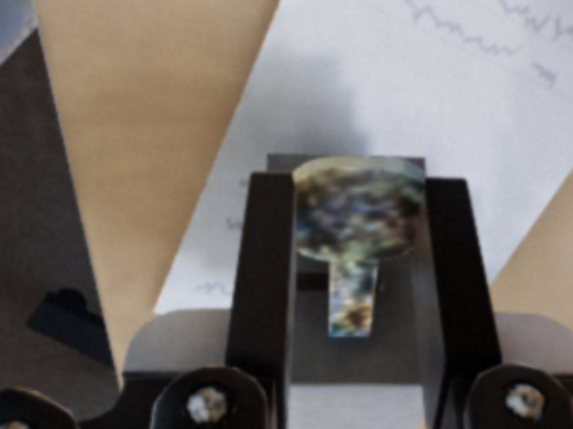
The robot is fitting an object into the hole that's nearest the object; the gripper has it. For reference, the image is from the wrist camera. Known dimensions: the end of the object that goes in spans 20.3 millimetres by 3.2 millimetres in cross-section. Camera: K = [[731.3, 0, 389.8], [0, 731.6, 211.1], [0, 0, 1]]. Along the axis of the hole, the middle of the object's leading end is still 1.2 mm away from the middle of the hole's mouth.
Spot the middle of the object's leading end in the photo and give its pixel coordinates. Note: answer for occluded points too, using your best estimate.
[349, 329]
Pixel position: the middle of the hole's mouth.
[334, 281]
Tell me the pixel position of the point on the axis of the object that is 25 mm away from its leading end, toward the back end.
[354, 265]
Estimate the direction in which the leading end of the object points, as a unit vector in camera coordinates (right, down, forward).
[-0.08, 0.60, 0.80]
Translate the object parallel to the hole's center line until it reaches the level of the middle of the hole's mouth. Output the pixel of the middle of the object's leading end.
[349, 331]
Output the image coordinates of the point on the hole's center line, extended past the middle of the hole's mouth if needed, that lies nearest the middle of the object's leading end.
[334, 279]
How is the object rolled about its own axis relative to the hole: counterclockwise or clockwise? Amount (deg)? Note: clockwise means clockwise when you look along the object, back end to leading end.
2° counterclockwise
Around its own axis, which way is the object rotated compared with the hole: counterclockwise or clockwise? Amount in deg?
2° counterclockwise
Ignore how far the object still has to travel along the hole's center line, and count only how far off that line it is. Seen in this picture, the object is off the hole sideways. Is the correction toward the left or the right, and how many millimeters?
Toward the left, 3.8 mm
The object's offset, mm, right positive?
3.8 mm
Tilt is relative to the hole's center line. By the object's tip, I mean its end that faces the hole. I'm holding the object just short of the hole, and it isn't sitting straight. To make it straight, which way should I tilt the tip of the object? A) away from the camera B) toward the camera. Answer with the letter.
A
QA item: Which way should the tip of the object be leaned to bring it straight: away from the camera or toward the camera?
The tip should be leaned 7° away from the camera.
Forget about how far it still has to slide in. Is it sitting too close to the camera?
Yes
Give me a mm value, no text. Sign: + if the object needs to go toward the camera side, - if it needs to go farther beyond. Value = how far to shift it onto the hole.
-11.3
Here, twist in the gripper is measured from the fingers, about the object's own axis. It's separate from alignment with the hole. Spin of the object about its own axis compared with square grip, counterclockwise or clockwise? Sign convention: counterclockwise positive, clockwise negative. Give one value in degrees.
2
